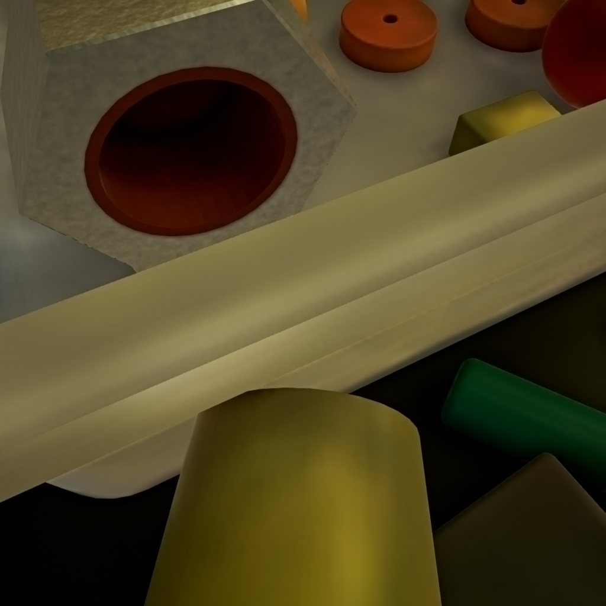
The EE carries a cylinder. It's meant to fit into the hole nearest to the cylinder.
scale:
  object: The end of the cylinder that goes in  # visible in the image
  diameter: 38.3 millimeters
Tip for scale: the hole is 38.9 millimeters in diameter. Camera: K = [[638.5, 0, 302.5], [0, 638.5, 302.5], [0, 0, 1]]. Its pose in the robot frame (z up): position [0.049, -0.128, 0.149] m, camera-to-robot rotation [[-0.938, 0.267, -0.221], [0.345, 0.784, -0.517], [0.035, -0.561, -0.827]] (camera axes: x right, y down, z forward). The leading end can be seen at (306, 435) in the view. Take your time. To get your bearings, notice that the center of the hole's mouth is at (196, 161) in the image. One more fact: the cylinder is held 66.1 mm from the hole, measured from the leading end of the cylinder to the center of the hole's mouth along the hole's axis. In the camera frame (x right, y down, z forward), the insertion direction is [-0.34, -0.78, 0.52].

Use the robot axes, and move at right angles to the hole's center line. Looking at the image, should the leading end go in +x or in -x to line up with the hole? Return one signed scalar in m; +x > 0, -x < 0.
-0.0006
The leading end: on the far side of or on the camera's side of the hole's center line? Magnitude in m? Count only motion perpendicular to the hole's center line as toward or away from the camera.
camera's side, 0.0065 m
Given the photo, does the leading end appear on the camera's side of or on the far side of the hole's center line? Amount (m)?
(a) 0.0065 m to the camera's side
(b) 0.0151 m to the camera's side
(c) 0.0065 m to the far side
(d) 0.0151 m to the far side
a
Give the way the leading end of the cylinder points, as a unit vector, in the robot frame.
[-0.41, -0.91, 0.03]
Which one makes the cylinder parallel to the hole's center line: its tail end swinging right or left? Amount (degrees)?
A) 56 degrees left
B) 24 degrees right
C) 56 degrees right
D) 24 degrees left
B
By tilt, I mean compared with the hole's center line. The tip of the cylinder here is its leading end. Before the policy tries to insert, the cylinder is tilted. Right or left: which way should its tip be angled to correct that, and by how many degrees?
Left, 24 degrees
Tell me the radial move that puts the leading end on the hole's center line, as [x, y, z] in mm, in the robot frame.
[-0.6, 0.0, -6.5]
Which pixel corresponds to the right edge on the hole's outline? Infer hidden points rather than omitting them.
(284, 129)
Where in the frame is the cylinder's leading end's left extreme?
(198, 434)
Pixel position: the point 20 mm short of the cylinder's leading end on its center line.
(296, 585)
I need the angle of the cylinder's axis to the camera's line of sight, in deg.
69 degrees
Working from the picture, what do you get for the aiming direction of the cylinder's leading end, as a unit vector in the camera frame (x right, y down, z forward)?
[0.07, -0.84, 0.54]
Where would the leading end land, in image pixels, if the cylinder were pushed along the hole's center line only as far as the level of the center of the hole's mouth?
(190, 138)
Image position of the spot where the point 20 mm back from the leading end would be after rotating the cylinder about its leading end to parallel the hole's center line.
(360, 575)
